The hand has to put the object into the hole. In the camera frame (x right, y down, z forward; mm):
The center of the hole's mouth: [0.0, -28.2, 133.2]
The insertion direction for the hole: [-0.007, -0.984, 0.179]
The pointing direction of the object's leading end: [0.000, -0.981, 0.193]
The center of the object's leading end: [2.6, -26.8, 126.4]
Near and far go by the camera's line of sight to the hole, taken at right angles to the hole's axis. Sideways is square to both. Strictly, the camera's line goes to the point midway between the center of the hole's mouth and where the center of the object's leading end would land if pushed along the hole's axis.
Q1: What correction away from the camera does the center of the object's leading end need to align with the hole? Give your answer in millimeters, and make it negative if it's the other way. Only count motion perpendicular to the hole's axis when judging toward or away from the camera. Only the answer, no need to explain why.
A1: 6

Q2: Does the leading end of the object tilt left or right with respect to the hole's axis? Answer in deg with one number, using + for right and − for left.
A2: 0

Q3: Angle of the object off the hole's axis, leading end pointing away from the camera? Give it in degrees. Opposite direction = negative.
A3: 1

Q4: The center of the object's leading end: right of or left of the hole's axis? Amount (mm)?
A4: right, 3 mm
